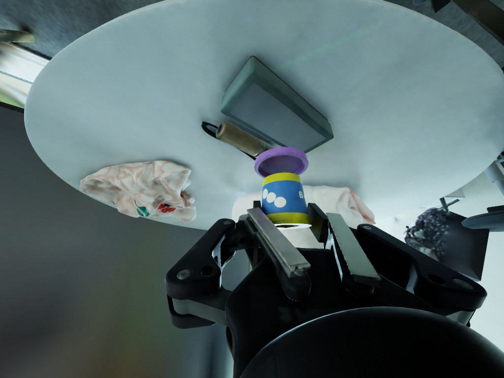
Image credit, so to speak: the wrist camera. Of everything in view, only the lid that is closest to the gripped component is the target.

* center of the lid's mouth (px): [280, 168]
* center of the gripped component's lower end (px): [281, 179]
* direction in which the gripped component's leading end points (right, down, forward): [-0.01, -0.94, 0.33]
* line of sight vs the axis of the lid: 59°
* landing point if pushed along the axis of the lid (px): [281, 174]
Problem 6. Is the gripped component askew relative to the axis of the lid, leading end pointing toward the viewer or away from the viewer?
toward
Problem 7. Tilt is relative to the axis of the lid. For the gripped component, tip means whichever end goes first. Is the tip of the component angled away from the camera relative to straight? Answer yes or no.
no
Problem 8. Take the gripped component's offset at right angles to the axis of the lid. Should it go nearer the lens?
Yes
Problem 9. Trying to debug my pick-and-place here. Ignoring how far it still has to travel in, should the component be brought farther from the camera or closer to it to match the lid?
Closer
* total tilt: 5°
